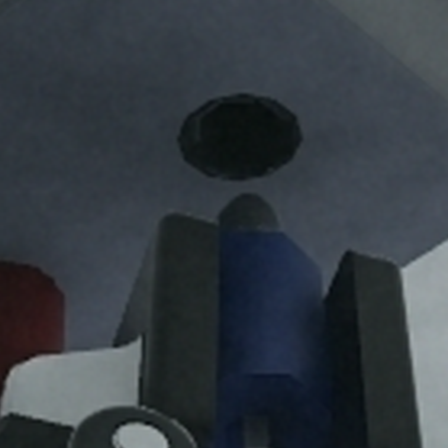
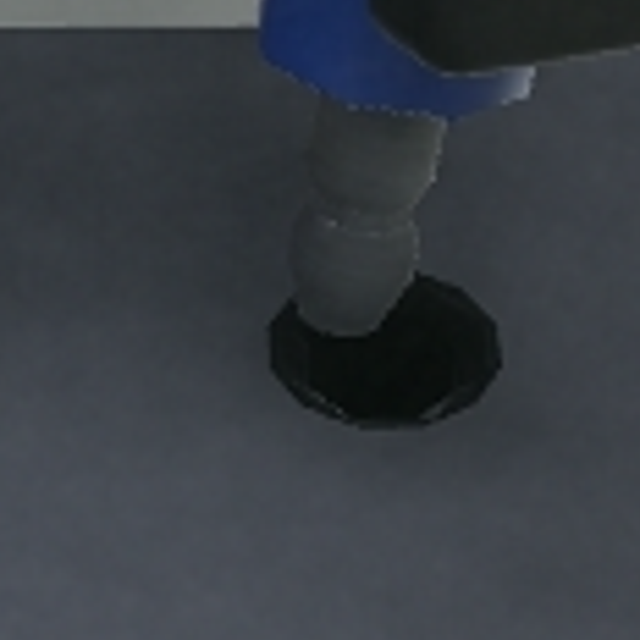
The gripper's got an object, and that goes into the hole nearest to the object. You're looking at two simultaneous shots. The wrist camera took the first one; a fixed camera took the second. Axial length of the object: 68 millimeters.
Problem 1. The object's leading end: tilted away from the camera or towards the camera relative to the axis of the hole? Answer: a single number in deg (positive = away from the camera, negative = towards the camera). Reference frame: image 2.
-15.1
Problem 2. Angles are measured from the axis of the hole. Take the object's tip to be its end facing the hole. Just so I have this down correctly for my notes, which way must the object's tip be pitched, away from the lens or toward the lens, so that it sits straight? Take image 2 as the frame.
Away
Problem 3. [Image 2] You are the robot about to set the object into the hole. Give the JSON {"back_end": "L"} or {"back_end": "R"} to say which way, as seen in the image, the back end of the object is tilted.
{"back_end": "R"}
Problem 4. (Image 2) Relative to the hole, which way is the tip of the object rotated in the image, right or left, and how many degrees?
Left, 8.0 degrees
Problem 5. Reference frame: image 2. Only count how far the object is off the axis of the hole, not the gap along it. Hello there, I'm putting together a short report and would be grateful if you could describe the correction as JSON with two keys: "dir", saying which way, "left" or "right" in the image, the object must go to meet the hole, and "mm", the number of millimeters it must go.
{"dir": "right", "mm": 3}
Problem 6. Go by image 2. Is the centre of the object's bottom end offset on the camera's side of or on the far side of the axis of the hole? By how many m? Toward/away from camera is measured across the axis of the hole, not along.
0.005 m to the camera's side
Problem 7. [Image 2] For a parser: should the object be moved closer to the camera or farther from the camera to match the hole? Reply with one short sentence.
It should be moved farther from the camera.
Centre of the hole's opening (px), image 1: x=240, y=138
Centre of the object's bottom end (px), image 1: x=247, y=209
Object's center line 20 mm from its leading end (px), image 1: x=250, y=298
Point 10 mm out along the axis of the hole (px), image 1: x=244, y=197
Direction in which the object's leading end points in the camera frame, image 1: [-0.10, -0.45, 0.89]
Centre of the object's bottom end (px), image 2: x=337, y=319
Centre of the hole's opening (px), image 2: x=384, y=346
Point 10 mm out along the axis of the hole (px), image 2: x=390, y=230
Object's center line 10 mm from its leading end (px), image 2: x=366, y=177
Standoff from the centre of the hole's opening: 0.007 m
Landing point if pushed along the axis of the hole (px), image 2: x=334, y=397
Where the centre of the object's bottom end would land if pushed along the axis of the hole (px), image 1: x=244, y=170
